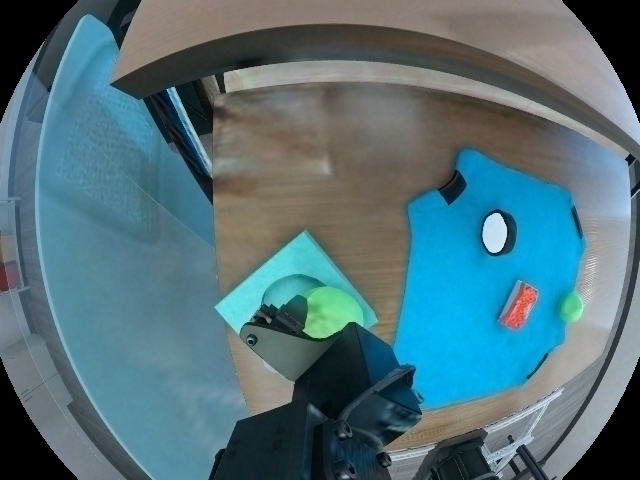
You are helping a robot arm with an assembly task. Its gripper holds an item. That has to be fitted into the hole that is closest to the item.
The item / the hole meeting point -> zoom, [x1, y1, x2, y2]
[230, 220, 440, 430]
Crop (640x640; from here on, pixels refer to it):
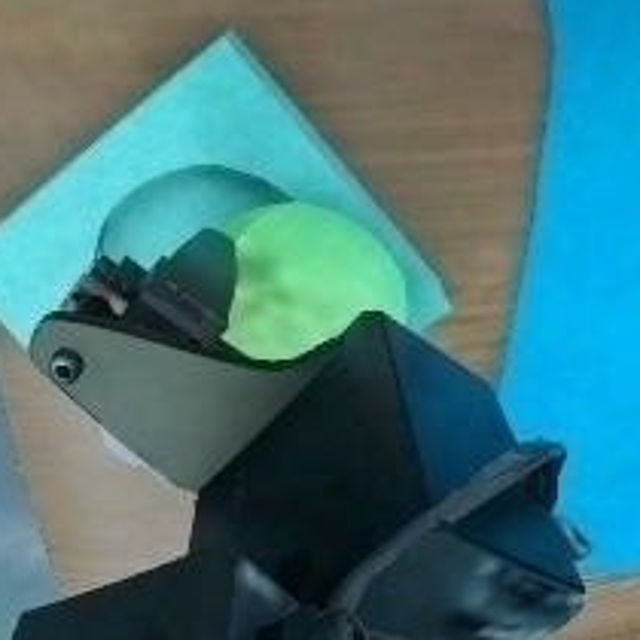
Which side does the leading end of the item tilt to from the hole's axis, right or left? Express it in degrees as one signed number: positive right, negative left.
0
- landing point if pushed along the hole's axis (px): [286, 309]
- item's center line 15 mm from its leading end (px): [286, 339]
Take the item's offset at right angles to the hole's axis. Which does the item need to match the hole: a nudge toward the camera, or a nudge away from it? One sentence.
It needs a nudge toward the camera.
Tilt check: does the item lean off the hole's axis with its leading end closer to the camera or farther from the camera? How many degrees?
1 degree farther
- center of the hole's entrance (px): [208, 284]
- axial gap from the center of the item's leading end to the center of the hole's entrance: 2.7 mm
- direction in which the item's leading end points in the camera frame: [0.02, -0.10, 0.99]
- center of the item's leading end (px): [286, 313]
